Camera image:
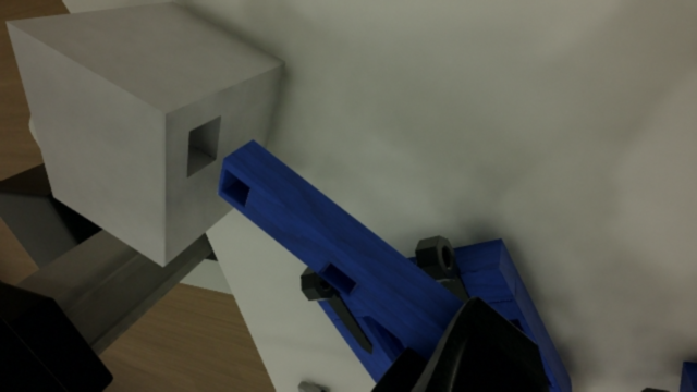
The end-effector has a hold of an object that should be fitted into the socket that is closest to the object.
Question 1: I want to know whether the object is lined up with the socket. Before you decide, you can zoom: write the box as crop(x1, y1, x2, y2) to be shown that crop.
crop(160, 80, 440, 360)
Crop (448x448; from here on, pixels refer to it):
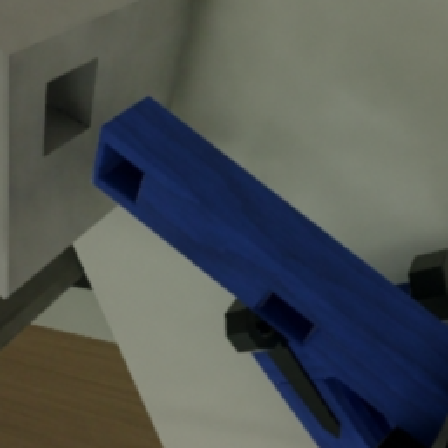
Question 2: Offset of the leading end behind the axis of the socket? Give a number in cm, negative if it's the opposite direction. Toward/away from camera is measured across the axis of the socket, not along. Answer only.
-0.01
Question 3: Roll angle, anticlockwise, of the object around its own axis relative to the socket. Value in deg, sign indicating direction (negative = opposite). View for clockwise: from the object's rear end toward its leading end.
6
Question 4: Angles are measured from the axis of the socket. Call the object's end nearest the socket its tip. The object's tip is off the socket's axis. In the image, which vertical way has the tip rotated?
Up
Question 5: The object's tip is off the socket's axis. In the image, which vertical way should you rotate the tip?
Down
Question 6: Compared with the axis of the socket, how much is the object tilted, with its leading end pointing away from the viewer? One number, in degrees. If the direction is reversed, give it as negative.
-2
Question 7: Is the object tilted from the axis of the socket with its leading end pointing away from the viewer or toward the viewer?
Toward
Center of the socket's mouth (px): (70, 107)
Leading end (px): (118, 138)
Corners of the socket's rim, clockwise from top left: (46, 82), (98, 56), (89, 127), (42, 157)
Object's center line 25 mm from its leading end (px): (225, 222)
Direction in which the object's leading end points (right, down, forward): [-0.79, -0.61, 0.08]
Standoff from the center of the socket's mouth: 1.12 cm
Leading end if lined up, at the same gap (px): (120, 136)
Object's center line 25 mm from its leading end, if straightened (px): (235, 206)
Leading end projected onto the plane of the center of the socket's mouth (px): (68, 109)
